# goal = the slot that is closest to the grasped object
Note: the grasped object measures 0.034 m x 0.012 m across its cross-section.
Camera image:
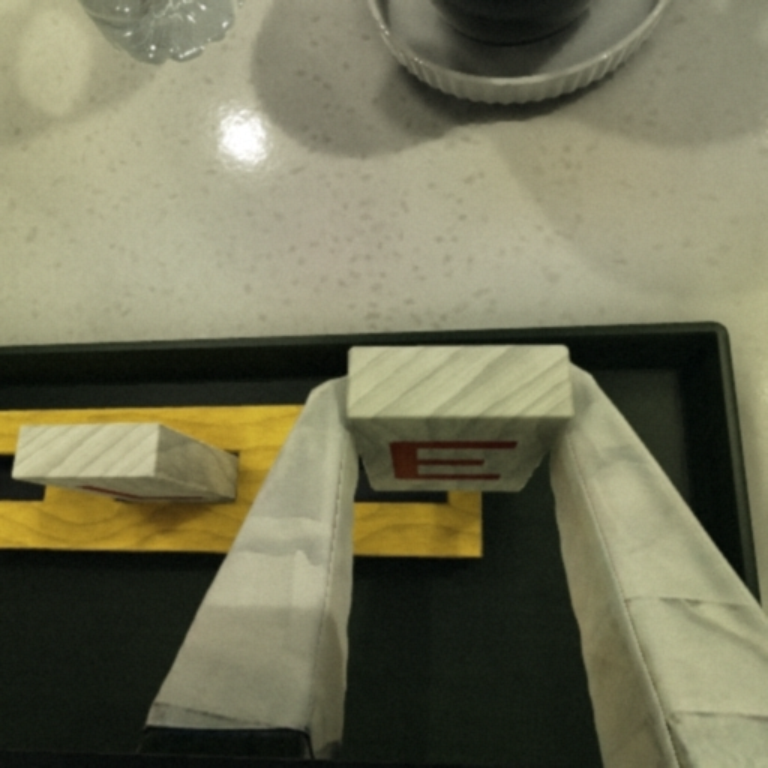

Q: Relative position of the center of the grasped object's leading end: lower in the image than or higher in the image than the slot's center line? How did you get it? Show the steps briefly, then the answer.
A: Leading end at (446, 465), slot at (380, 476)
Gap along the axis ≈ 20.6 mm
Pushed straight in, it lands at (452, 477)
Its miss has a component of 2.6 px down in the image
Scale that way ≈ 3.82 px/mm
Offset = 2.6 / 3.82 = 0.7 mm
=> lower

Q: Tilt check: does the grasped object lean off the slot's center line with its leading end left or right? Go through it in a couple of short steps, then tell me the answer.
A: Leading end at (446, 465)
50 mm back along its center line: (456, 393)
If it were straight, that would be at (421, 418)
The difference has a component of 35.6 px right
At about 6.27 px/mm, that's 35.6 / 6.27 = 5.7 mm
Its rear end leans asin(5.7 / 50) = 7° that way, so its leading end points left
=> left

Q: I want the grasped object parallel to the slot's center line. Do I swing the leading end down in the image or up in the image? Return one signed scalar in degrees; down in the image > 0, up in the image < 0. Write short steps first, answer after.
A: Leading end at (446, 465)
50 mm back along its center line: (456, 393)
If it were straight, that would be at (421, 418)
The difference has a component of 24.7 px up in the image
At about 6.09 px/mm, that's 24.7 / 6.09 = 4.1 mm
Its rear end leans asin(4.1 / 50) = 5° that way, so its leading end points down in the image
=> -5

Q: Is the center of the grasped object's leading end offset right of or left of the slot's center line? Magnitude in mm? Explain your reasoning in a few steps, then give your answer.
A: Leading end at (446, 465), slot at (380, 476)
Gap along the axis ≈ 20.6 mm
Pushed straight in, it lands at (452, 477)
Its miss has a component of 72.2 px right
Scale that way ≈ 3.79 px/mm
Offset = 72.2 / 3.79 = 19.1 mm
=> right, 19.1 mm
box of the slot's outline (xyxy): [312, 449, 448, 504]
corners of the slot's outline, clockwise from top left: (314, 450), (448, 449), (448, 504), (312, 503)
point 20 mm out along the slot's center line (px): (365, 465)
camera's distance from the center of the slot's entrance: 17.8 cm
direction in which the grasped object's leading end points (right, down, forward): [0.05, 0.35, 0.94]
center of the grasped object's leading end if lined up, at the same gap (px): (364, 465)
